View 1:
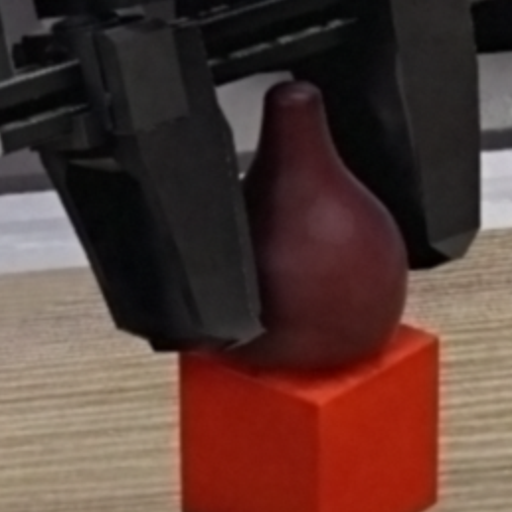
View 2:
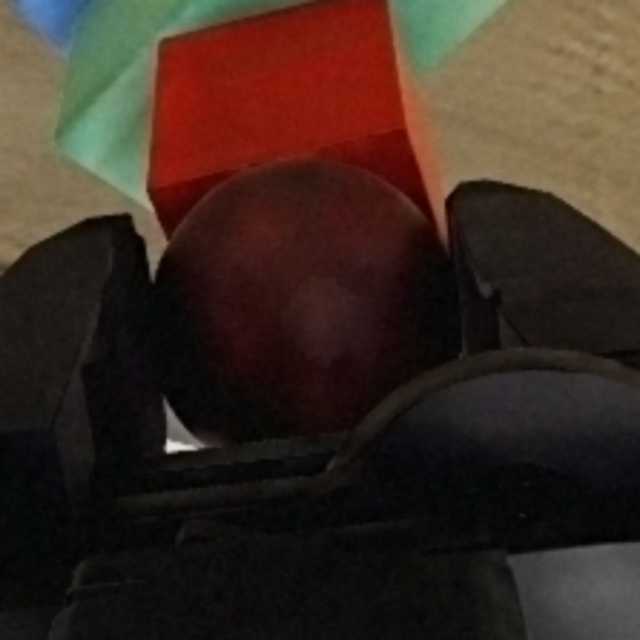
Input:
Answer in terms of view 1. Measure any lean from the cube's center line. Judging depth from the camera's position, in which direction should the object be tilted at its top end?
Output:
Toward the camera's position

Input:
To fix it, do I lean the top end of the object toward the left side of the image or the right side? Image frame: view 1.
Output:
Right side

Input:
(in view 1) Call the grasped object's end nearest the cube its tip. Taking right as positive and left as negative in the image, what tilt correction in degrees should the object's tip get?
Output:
-2.0°

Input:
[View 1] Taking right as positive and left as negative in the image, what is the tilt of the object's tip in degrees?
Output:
2.0°
